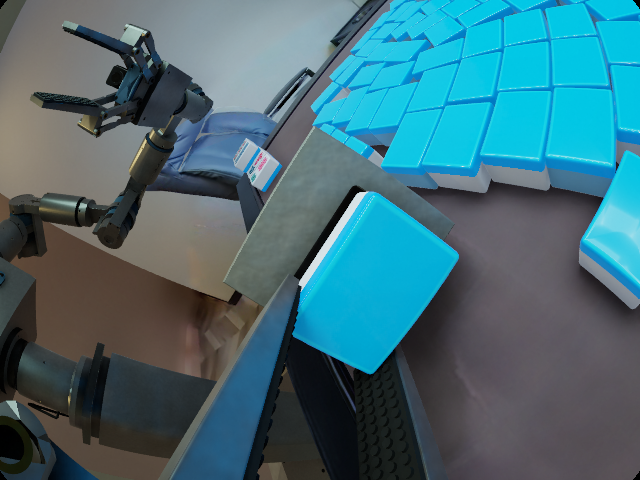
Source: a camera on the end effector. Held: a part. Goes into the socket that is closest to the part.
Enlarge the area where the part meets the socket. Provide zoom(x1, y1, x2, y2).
zoom(260, 130, 500, 370)
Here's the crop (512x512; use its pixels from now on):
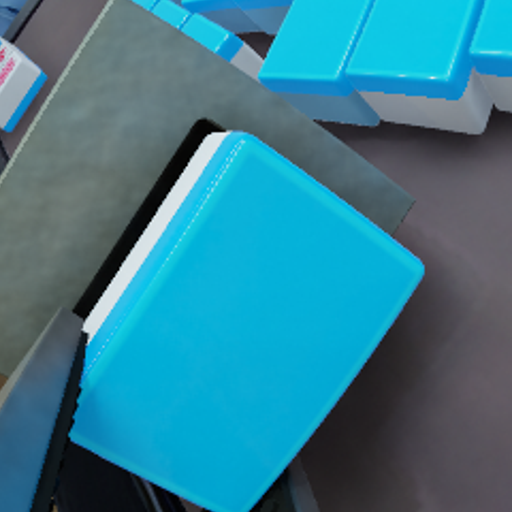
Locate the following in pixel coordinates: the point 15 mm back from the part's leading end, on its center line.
[232, 330]
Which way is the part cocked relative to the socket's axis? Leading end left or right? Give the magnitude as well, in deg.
5° left
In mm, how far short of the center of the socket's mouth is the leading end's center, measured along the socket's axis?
7.4 mm
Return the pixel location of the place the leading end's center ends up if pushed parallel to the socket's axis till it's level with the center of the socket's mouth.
[211, 291]
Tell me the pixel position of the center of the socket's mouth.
[206, 284]
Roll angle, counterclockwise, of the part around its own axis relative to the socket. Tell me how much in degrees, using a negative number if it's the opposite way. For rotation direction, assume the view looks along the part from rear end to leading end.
0
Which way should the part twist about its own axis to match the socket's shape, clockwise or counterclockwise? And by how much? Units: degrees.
0°
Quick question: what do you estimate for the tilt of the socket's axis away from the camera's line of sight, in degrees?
19
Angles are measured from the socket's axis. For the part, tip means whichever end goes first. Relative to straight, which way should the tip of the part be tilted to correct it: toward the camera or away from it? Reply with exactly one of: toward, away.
toward
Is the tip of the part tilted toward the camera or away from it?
away
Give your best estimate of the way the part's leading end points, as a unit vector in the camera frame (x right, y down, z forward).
[-0.03, -0.16, 0.99]
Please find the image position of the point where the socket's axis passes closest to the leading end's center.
[210, 296]
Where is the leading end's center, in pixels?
[215, 304]
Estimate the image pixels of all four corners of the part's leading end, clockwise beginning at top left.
[211, 127], [368, 239], [215, 455], [54, 366]
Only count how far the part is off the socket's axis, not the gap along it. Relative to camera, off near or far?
Far
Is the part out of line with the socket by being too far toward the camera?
No
